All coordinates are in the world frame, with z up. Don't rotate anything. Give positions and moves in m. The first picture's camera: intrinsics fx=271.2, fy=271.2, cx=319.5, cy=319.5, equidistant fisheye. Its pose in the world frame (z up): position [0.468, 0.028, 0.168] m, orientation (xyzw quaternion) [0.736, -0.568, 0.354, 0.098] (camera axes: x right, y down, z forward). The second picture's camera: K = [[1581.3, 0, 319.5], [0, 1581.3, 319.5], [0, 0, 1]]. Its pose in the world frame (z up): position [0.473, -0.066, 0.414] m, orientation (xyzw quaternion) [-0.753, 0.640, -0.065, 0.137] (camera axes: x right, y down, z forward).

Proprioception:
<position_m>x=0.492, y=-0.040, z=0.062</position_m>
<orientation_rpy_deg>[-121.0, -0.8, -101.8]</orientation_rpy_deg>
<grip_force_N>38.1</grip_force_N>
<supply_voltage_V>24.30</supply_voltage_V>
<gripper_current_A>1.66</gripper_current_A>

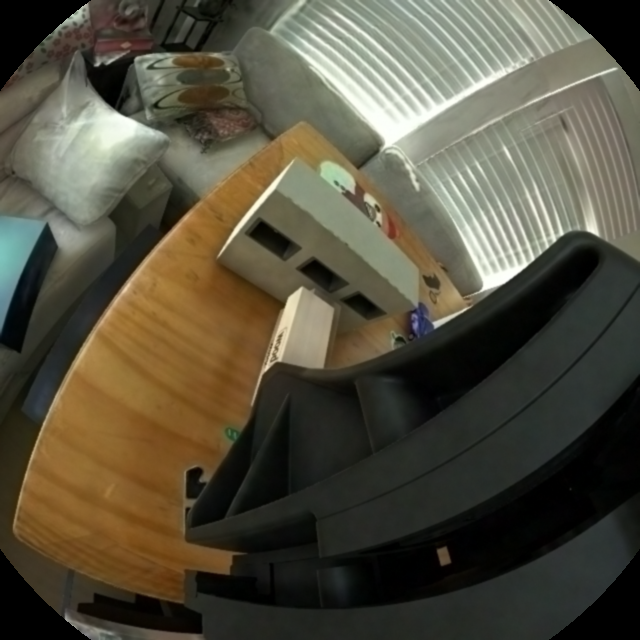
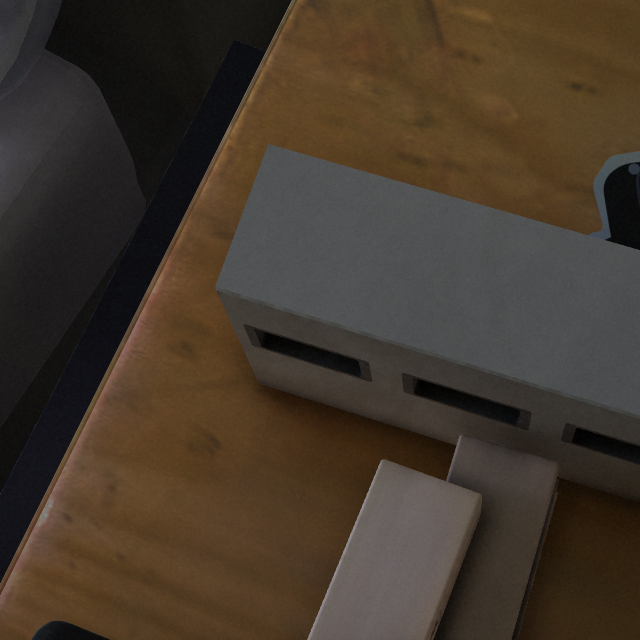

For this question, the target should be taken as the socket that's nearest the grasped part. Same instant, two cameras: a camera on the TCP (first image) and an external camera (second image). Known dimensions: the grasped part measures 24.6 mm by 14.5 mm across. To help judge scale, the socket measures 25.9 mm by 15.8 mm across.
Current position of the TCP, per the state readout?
x=0.492, y=-0.040, z=0.062

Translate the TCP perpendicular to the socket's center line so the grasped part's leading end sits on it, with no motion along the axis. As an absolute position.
x=0.492, y=-0.042, z=0.063

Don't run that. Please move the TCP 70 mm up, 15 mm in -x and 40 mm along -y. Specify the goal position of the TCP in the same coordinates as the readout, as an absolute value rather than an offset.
x=0.477, y=-0.080, z=0.132

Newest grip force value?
38.1 N
